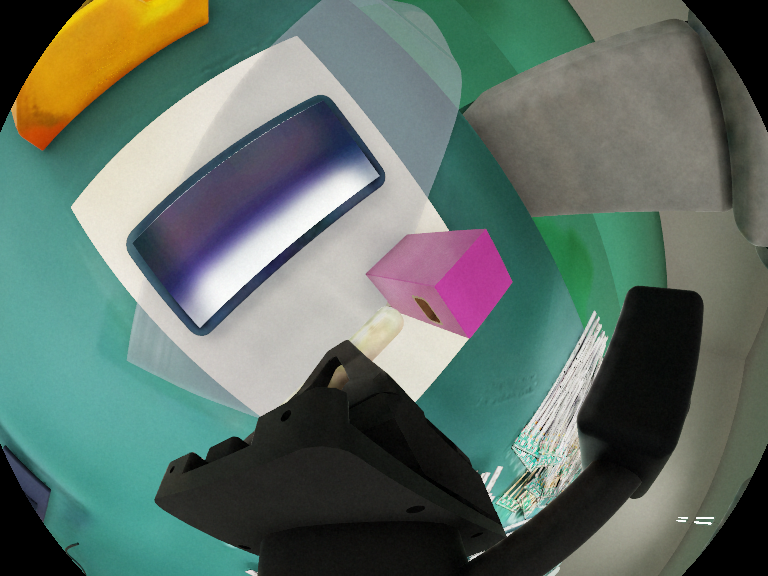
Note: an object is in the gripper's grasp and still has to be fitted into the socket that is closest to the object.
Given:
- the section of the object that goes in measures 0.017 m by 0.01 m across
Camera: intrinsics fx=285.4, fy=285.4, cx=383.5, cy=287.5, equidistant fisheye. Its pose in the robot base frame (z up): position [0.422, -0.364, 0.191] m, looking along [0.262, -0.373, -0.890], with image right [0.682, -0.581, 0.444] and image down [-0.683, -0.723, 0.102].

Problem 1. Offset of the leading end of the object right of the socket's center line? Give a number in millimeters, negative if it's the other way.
-11.5

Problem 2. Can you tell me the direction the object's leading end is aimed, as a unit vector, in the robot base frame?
[1.00, -0.04, -0.05]

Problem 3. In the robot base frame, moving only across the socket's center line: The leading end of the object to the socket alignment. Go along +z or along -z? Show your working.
Move right ≈ 11.5 mm, along [0.00, -0.86, 0.51]
Move farther from the camera ≈ 0.2 mm, along [0.00, -0.51, -0.86]
z: 11.5 × 0.51 + 0.2 × -0.86 = 5.7 mm
So: +z

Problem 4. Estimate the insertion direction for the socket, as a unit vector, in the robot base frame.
[1.00, 0.00, 0.00]

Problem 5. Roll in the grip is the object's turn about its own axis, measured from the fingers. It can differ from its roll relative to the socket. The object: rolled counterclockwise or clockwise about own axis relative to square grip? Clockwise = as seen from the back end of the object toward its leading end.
Clockwise

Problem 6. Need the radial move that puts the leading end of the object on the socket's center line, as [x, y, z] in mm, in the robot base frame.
[0.0, -10.0, 5.7]

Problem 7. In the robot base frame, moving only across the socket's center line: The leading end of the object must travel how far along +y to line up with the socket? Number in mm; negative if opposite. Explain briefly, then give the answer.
Move right ≈ 11.5 mm, along [0.00, -0.86, 0.51]
Move farther from the camera ≈ 0.2 mm, along [0.00, -0.51, -0.86]
y: 11.5 × -0.86 + 0.2 × -0.51 = -10.0 mm
So: -10.0
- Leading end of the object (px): [397, 312]
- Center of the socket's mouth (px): [427, 310]
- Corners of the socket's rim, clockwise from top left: [412, 297], [425, 300], [442, 323], [429, 319]
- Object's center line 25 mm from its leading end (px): [366, 344]
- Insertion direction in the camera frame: [0.68, -0.68, 0.26]
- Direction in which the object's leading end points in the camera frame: [0.68, -0.65, 0.32]
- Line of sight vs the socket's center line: 72°
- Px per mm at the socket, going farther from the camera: 0.5

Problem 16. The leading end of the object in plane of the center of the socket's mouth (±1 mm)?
No
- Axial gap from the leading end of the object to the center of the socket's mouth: 13.0 mm
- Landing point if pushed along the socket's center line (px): [412, 296]
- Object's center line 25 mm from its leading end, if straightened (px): [366, 344]
